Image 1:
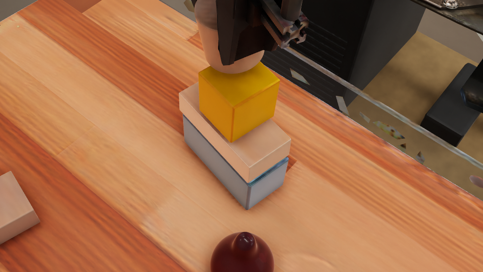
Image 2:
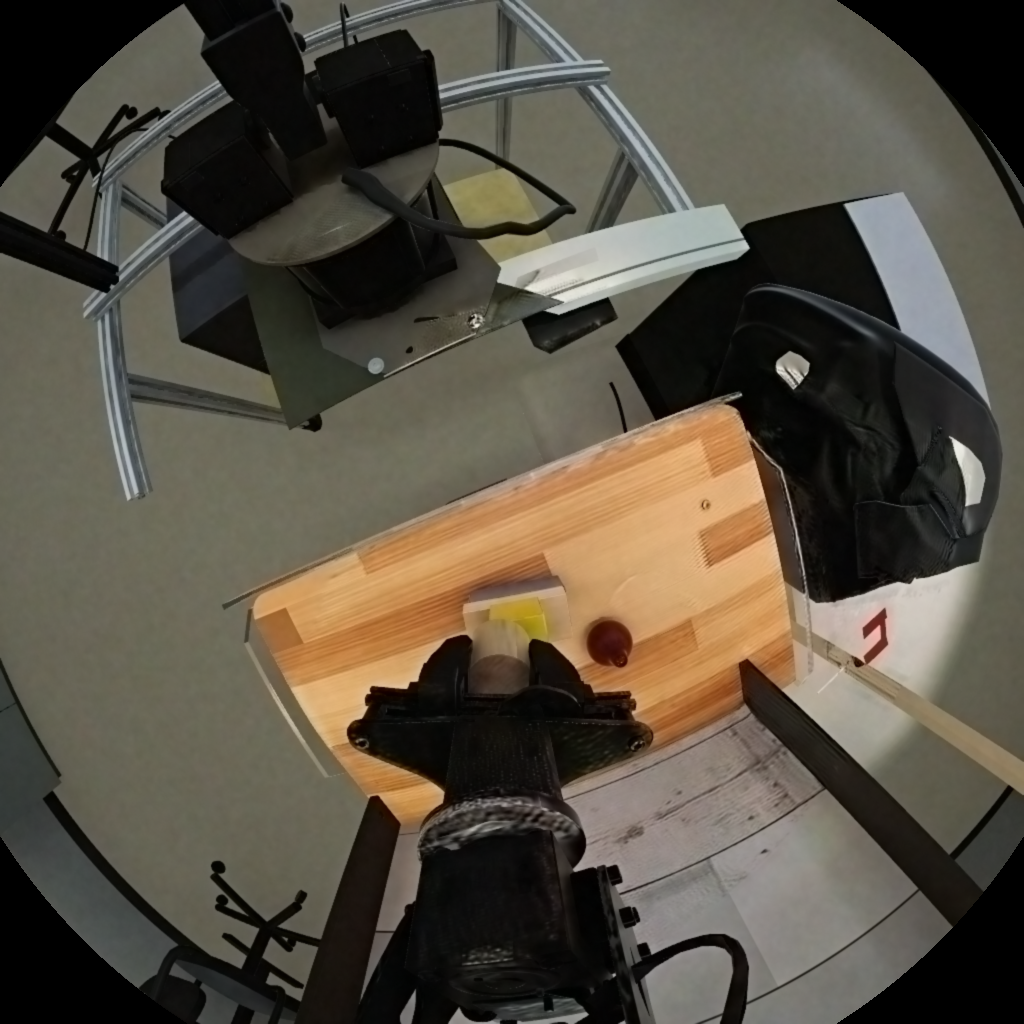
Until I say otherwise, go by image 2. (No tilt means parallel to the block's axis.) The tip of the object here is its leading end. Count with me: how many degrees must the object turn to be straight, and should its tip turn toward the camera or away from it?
9 degrees, away from the camera.

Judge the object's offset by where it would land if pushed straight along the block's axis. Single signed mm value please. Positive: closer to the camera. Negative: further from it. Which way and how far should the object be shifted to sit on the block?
-4.1

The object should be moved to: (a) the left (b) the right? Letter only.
b

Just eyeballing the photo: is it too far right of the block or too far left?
It's too far left.
